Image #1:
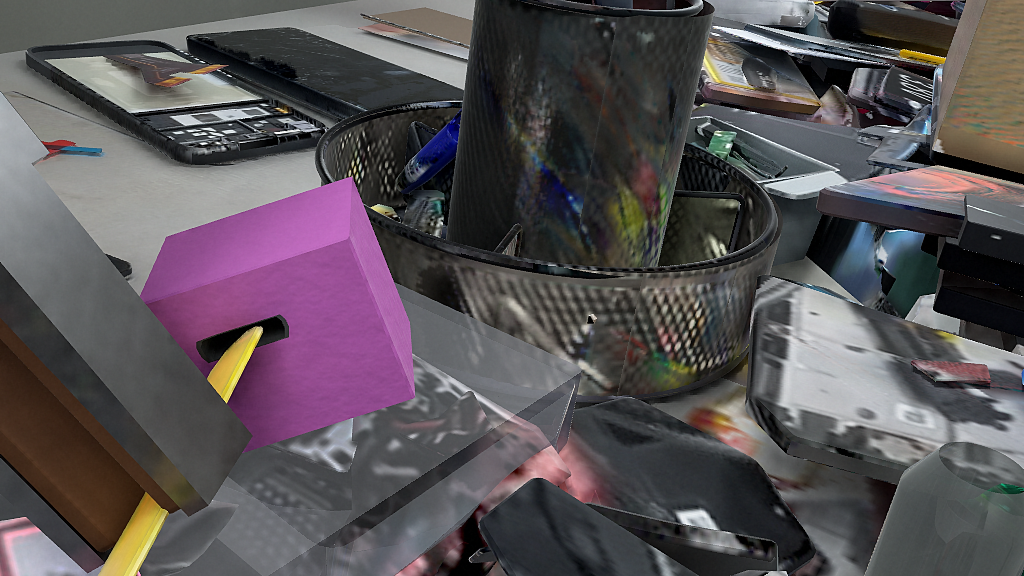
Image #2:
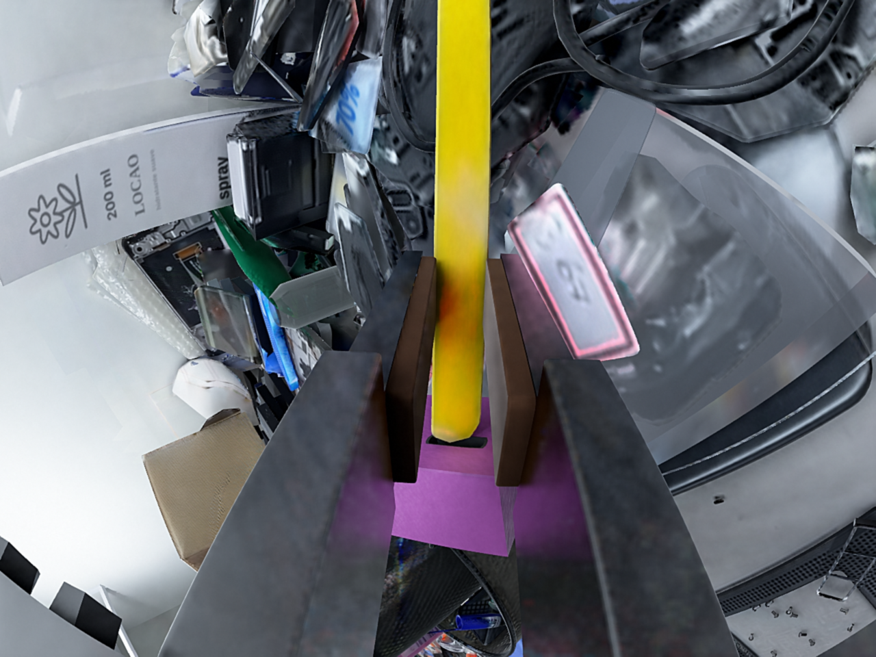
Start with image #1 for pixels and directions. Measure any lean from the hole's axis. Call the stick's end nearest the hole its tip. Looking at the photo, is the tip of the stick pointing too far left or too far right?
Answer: It's pointing too far right.
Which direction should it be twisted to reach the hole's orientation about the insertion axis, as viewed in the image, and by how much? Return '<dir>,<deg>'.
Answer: clockwise,26
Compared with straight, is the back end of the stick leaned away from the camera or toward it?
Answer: Away from the camera
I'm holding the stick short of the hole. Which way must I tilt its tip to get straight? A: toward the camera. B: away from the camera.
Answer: B
